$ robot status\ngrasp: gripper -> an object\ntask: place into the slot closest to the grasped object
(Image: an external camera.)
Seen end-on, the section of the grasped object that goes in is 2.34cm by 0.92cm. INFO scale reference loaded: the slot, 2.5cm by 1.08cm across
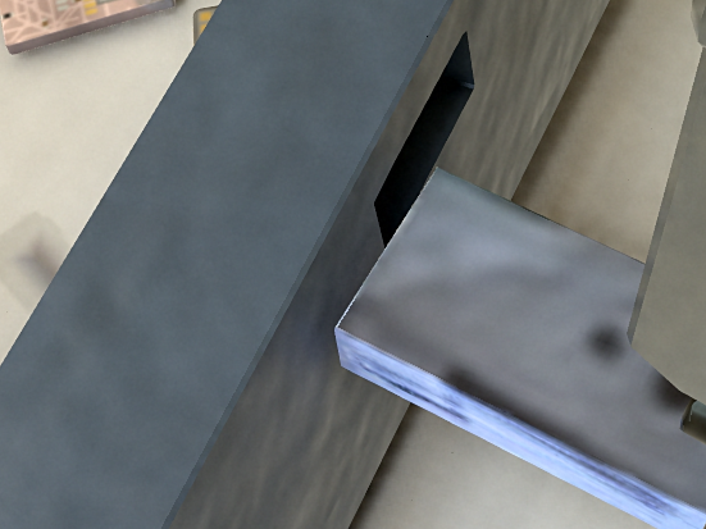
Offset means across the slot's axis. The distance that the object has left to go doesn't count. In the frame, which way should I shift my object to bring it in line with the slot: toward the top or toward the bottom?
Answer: top

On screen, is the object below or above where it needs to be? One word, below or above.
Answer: below

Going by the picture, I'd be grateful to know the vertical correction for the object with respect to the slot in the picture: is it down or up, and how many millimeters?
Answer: Up, 14.1 mm

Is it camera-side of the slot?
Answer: Yes.

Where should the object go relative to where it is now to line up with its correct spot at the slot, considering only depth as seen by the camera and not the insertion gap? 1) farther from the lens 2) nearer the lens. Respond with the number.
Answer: 1

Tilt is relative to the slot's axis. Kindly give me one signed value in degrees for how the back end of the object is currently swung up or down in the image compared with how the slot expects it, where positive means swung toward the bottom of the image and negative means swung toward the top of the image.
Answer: +6°
